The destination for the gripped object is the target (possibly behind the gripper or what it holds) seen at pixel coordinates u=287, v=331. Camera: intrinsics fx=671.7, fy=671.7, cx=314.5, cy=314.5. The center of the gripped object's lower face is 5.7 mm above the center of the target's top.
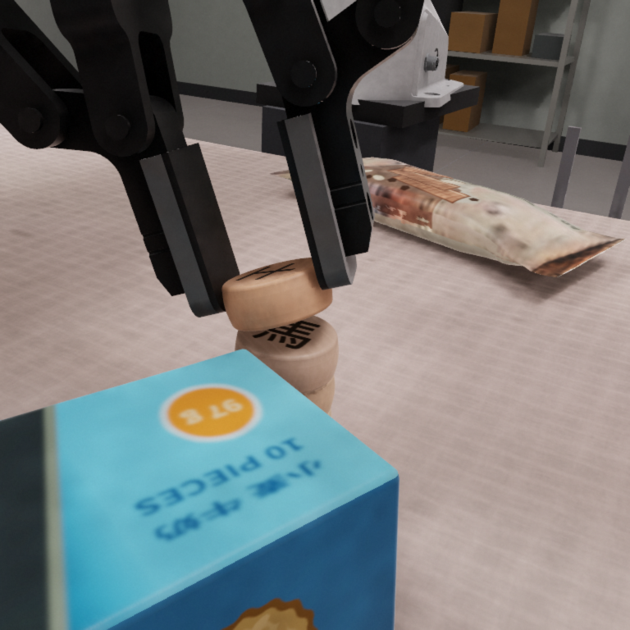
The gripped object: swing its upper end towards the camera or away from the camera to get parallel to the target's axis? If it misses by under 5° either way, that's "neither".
Towards

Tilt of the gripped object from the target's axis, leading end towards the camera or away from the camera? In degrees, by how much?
Towards, 13°

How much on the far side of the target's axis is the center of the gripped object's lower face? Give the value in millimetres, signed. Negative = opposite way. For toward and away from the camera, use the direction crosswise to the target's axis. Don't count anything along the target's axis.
-2.0

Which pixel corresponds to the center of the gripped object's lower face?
[283, 314]

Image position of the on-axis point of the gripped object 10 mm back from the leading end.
[272, 273]

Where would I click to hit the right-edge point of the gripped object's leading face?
[334, 301]

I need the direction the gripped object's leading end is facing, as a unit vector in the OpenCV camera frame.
[0.25, 0.94, 0.23]

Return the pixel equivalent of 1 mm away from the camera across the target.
2.0

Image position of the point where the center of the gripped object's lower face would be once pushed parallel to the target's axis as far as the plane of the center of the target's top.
[282, 335]

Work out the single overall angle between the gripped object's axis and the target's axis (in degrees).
21°
